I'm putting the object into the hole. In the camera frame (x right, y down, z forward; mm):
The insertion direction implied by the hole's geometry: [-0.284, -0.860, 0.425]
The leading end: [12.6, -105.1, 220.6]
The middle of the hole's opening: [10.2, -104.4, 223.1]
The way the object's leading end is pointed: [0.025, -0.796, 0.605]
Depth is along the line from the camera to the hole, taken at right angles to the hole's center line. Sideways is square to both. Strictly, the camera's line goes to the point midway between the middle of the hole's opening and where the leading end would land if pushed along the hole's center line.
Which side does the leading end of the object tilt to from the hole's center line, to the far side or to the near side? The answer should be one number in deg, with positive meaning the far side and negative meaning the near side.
17
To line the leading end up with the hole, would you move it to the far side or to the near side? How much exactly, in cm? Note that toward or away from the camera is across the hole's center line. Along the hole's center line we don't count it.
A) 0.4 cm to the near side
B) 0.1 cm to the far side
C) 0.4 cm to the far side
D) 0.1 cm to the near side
B
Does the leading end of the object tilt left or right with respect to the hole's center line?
Right
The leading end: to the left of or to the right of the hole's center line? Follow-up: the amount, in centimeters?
0.3 cm right
